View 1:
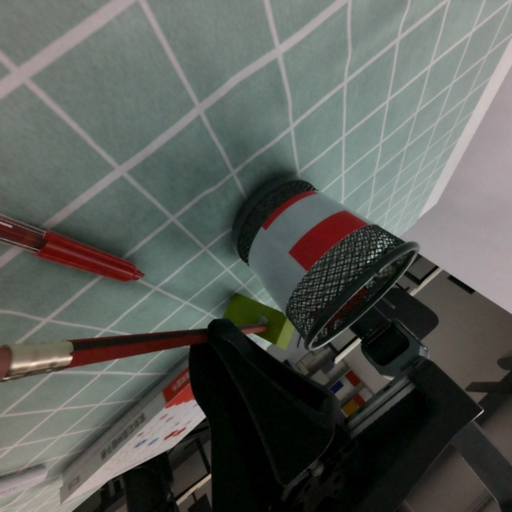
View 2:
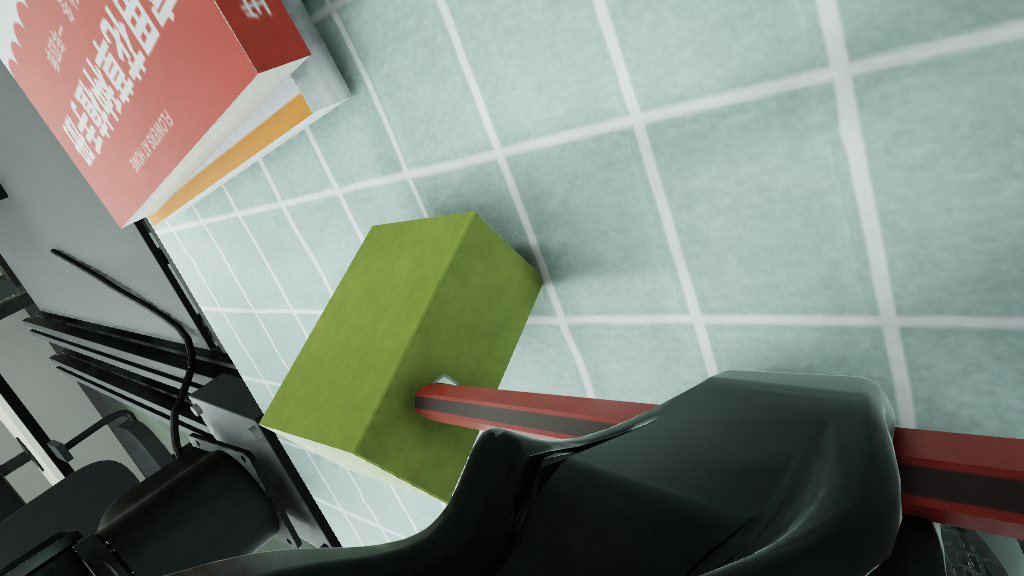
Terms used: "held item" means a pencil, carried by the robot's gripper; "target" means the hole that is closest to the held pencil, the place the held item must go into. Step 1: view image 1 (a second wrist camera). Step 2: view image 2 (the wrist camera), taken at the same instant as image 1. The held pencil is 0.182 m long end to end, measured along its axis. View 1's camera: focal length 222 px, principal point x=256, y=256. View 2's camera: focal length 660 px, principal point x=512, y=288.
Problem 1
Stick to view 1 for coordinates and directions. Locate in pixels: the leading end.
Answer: x=262, y=327

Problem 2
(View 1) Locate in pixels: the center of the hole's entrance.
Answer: x=263, y=320

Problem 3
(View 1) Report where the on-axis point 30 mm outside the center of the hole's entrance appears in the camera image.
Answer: x=252, y=313

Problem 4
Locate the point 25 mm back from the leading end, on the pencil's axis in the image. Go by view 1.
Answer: x=253, y=328

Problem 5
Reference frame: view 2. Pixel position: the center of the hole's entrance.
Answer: x=443, y=395

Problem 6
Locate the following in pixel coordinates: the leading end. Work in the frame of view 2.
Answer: x=429, y=401

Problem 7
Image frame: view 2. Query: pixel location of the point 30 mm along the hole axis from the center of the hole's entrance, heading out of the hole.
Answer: x=539, y=411

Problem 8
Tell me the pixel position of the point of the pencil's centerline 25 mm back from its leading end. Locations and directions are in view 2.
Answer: x=488, y=410

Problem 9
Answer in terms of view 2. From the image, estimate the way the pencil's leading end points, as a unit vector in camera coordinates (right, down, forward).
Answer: [-0.54, 0.08, 0.84]

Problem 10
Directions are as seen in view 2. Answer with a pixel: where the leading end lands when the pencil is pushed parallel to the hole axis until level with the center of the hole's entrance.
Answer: x=419, y=399

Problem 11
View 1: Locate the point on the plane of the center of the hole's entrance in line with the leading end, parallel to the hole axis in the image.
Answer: x=263, y=327

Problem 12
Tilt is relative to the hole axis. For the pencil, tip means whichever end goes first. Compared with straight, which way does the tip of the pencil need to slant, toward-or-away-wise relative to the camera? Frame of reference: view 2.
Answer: Toward the camera

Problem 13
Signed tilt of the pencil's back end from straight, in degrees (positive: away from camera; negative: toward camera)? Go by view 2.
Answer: -12°

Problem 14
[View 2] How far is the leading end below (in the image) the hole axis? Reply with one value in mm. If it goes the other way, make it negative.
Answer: 2

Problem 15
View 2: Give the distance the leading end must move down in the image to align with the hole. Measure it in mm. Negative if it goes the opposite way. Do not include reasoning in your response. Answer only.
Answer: -2

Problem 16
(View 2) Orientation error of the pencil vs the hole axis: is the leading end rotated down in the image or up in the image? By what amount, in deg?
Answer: 1 degree down

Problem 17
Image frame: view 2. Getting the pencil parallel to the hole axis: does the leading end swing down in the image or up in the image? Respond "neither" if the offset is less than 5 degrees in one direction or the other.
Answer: neither

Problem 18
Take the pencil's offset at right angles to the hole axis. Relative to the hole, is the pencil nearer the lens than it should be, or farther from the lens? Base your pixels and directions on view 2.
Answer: Nearer

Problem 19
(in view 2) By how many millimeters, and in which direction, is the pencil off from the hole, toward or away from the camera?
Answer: 6 mm toward the camera

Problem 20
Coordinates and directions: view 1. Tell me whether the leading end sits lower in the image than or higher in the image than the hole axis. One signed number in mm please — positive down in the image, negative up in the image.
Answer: 7

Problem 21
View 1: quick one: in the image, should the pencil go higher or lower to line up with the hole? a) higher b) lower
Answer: a
